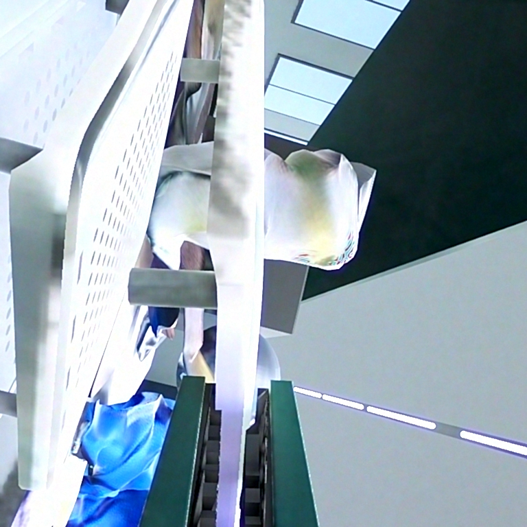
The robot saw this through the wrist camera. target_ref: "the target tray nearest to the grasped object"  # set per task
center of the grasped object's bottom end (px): (169, 281)
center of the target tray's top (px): (130, 210)
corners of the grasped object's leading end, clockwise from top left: (182, 53), (188, 279), (156, 520), (125, 286)
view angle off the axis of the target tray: 84 degrees
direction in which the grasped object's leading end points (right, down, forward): [-1.00, -0.05, -0.05]
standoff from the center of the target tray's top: 15.7 mm
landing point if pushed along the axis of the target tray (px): (111, 266)
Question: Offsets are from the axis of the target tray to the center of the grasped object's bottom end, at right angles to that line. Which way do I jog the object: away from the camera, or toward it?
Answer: away
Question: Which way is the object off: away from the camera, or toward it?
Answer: toward
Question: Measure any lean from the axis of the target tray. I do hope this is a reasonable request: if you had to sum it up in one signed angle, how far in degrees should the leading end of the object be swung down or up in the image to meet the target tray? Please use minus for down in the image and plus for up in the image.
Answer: +12°
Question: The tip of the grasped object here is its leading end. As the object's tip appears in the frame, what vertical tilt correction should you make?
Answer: Tip tilted up
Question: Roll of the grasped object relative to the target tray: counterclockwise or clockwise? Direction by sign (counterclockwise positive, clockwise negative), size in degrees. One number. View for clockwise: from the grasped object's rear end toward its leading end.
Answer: 0
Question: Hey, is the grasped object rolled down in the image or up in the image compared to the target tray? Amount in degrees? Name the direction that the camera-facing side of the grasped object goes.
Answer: 0 degrees
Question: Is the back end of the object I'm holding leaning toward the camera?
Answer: Yes.
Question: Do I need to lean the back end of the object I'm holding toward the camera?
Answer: No.
